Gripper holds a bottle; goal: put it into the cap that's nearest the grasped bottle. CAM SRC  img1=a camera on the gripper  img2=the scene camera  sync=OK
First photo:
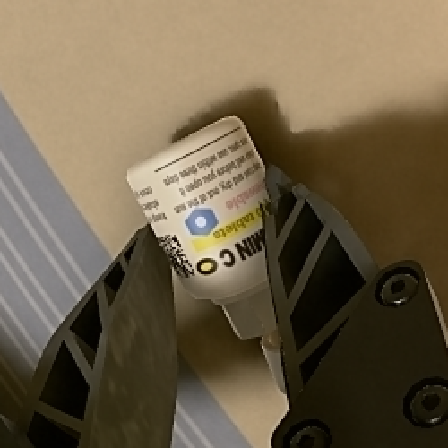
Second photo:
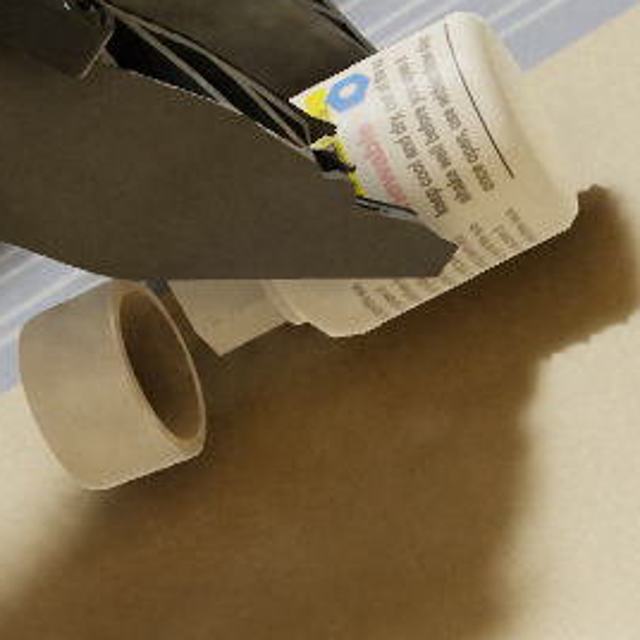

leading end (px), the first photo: [270, 319]
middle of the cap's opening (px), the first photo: [307, 327]
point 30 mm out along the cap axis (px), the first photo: [268, 208]
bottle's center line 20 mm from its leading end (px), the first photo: [231, 243]
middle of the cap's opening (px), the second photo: [160, 364]
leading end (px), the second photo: [188, 287]
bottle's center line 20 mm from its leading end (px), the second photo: [335, 211]
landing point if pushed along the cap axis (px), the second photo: [146, 305]
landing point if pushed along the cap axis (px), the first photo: [277, 340]
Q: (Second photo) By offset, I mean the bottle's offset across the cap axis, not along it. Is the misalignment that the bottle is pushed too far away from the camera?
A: Yes
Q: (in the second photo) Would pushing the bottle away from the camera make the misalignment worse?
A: Yes
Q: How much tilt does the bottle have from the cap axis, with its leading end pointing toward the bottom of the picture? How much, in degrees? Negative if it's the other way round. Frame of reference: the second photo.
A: 5
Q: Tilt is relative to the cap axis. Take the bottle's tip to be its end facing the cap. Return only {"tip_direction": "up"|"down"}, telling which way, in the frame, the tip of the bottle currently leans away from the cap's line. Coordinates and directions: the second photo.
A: {"tip_direction": "down"}
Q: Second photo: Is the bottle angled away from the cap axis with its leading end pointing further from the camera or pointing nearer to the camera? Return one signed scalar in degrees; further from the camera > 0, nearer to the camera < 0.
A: -6
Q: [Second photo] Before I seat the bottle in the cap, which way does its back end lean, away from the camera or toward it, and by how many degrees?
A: Away from the camera, by 6 degrees.
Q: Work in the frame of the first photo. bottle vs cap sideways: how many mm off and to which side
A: 7.6 mm, left
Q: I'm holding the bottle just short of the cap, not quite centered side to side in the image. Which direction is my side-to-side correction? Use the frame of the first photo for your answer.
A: Rightward.
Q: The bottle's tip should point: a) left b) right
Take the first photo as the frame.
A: a
